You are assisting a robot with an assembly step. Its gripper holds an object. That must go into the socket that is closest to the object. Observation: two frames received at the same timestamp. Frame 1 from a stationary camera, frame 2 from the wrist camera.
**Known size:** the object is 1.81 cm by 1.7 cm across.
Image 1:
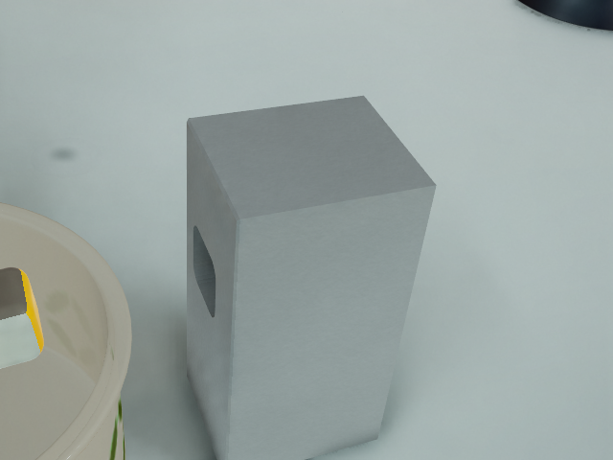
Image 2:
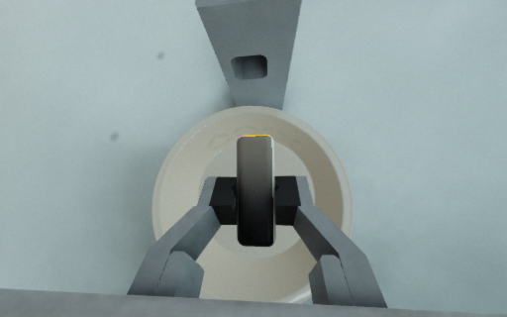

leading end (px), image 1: (36, 309)
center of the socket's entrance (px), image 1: (203, 271)
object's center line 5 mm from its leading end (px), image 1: (13, 315)
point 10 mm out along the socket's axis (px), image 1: (163, 279)
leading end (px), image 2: (255, 136)
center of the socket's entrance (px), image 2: (250, 68)
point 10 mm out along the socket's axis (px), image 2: (250, 85)
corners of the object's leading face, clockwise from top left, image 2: (237, 134), (272, 133), (271, 139), (242, 139)
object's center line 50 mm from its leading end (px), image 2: (257, 237)
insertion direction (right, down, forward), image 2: [-0.02, -0.99, 0.16]
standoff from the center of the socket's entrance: 40 mm
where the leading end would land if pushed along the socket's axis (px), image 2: (254, 67)
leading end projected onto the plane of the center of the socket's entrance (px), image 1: (206, 276)

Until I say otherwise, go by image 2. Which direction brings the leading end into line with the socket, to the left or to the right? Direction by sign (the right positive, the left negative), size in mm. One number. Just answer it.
-2

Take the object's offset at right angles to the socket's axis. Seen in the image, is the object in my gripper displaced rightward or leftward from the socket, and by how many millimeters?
Rightward, 2 mm

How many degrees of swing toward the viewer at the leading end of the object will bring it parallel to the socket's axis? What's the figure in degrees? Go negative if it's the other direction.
-6

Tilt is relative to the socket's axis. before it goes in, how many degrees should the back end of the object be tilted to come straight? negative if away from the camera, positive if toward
+6°

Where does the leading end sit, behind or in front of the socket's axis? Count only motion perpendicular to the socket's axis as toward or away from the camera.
in front

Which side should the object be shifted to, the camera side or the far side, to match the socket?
The far side, 1 mm.

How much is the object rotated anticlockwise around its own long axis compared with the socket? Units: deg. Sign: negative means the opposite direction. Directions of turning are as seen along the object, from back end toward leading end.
0
